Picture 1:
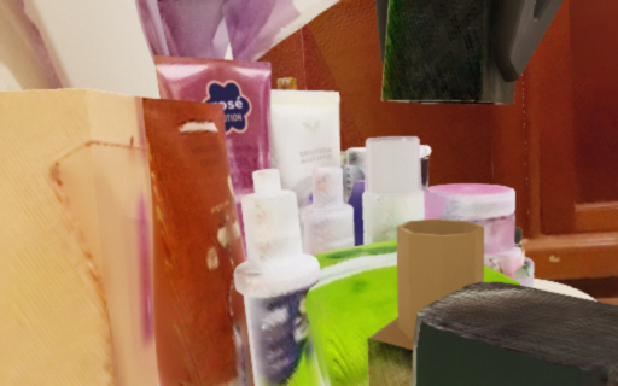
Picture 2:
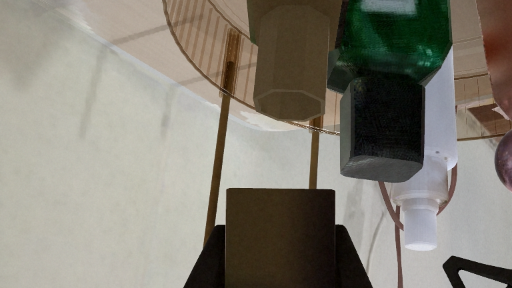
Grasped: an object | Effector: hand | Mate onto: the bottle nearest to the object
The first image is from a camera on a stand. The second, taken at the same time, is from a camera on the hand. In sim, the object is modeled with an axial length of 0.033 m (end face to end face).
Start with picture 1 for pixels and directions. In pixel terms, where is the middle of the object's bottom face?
(449, 102)

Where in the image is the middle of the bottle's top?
(439, 226)

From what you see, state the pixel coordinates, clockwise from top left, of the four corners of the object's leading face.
(378, 100), (479, 100), (516, 104), (427, 103)

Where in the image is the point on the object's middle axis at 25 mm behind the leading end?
(455, 9)

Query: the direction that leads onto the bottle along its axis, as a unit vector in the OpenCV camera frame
[0.04, 0.99, 0.14]

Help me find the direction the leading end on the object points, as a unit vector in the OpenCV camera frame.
[-0.03, 0.99, 0.16]

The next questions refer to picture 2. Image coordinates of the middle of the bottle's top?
(289, 106)

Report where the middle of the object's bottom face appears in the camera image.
(280, 206)

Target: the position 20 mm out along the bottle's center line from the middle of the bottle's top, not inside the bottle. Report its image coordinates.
(284, 167)

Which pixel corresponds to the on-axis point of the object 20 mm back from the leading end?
(279, 280)

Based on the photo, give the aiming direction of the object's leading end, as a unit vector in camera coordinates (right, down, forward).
[0.02, -0.92, 0.40]

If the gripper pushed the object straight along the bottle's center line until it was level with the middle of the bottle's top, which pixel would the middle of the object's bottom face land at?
(288, 95)

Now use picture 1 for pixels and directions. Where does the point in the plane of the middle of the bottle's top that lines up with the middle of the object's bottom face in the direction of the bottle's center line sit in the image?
(449, 222)

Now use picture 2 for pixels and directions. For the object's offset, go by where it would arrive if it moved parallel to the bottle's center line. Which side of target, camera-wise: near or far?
Near.

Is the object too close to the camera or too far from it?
Too close

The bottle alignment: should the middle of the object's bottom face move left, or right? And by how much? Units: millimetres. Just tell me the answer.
right, 0.4 mm

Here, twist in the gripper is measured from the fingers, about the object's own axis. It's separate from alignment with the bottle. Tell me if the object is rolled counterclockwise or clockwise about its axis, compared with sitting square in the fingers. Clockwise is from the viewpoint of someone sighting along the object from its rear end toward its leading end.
clockwise

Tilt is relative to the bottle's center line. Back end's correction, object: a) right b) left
b

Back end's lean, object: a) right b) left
a

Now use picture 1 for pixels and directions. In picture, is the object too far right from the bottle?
Yes

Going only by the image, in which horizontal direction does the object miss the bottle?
Rightward
